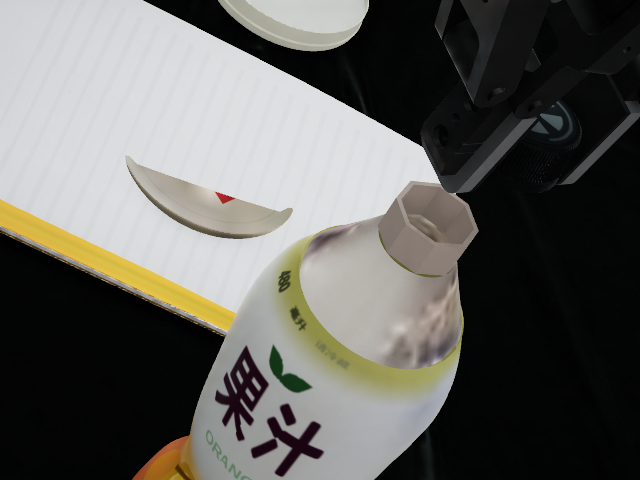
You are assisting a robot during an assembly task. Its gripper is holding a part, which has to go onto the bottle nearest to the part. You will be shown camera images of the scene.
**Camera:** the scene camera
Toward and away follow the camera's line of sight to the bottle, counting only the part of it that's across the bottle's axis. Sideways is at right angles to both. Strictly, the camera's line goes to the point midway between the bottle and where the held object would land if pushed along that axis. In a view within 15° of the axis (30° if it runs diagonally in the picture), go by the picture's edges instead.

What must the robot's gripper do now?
Swing the part's upper end 4.2° to the right and 3.9° nearer to the camera, pivoting on its bottom. Move the part 6.1 mm to the left and 6.0 mm nearer to the camera. Then slide it straight on.
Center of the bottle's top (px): [437, 214]
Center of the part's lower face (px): [506, 154]
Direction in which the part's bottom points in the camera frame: [-0.37, 0.71, 0.60]
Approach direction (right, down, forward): [-0.41, 0.64, 0.66]
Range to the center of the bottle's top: 57.6 cm
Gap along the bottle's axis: 26.3 mm
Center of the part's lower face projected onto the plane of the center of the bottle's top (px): [463, 215]
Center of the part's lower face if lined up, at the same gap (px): [480, 152]
